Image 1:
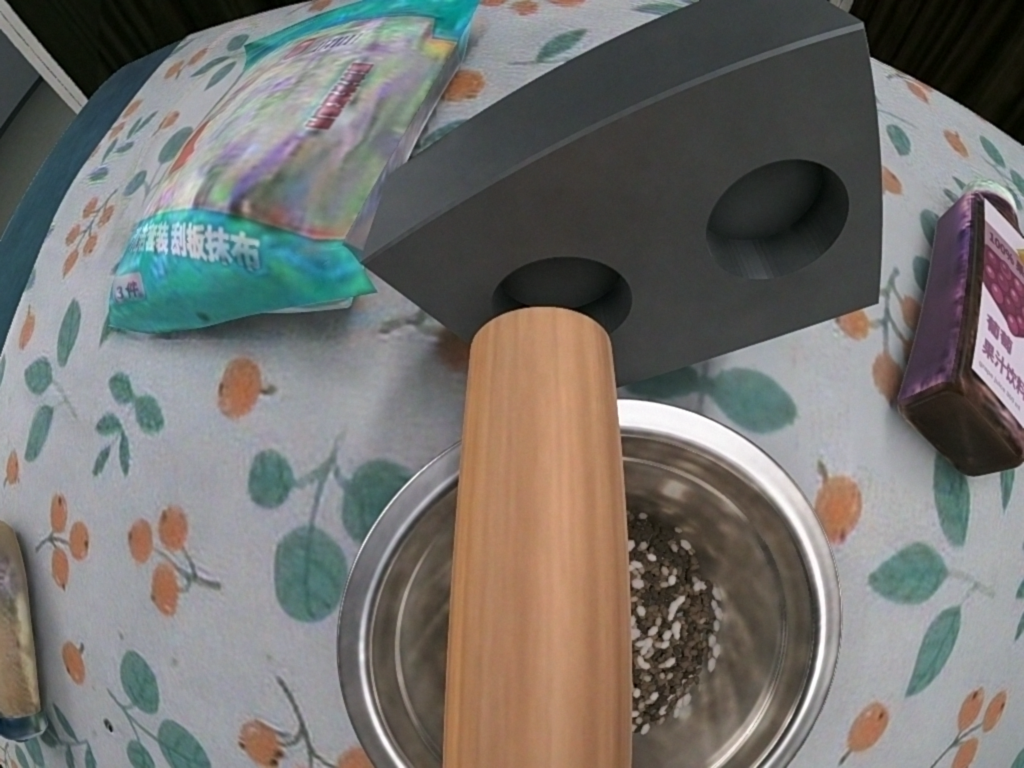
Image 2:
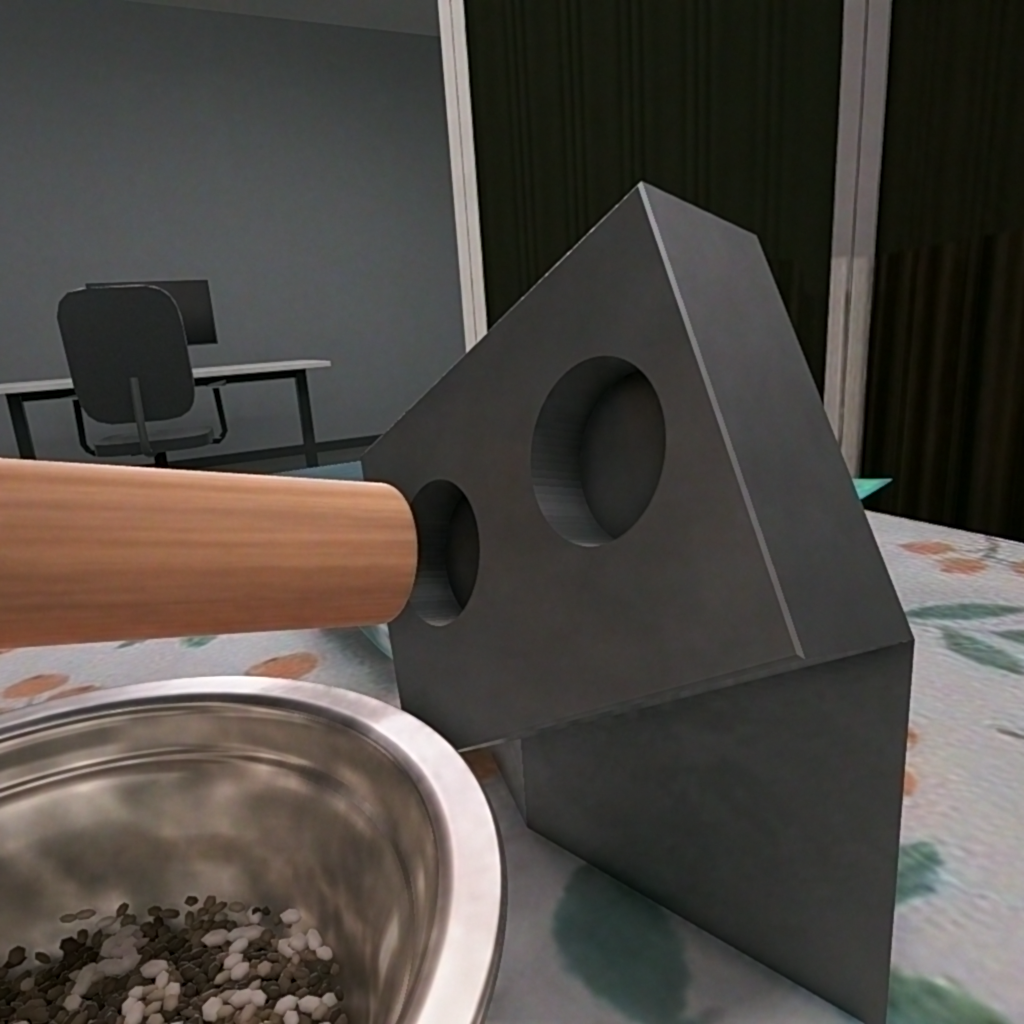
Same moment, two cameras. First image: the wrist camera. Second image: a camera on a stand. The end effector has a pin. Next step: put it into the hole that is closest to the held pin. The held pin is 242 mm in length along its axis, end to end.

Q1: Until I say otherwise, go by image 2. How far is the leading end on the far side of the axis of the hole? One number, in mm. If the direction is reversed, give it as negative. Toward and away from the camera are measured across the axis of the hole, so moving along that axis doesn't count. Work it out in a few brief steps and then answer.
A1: Image 2: leading end at [384, 553], hole at [437, 552]
Image 1: leading end at [541, 348], hole at [562, 307]
Let g be the gap along the axis, d the offset away from image 2's camera, and s the offset downward in image 2
s ≈ 0.2 mm
In image 2 it looks 9.9 mm out along the axis: 0.84 g + 0.54 d = 9.9
In image 1 it looks -4.5 mm across the axis (right is positive): -0.99 d + 0.14 s = -4.5
Solving: g = 8.8 mm, d = 4.6 mm
=> 4.6

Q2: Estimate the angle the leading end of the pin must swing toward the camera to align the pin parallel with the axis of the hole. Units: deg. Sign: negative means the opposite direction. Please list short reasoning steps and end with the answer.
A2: Leading end at [384, 553]
50 mm back along its center line: [80, 555]
If it were straight, that would be at [80, 555]
The difference has a component of 0.5 px away from the camera
At about 1.11 px/mm, that's 0.5 / 1.11 = 0.5 mm
Its rear end leans asin(0.5 / 50) = 1° that way, so its leading end points toward the camera
=> -1
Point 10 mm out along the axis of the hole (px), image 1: [565, 349]
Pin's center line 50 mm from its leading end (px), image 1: [541, 632]
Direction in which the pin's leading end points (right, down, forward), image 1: [0.02, -0.86, 0.50]
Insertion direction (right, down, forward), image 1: [0.01, -0.86, 0.50]
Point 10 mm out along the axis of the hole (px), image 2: [391, 552]
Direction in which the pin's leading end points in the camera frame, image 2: [0.78, 0.03, 0.62]
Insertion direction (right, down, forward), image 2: [0.78, 0.03, 0.63]
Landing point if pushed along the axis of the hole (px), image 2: [424, 553]
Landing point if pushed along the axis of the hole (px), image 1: [540, 312]
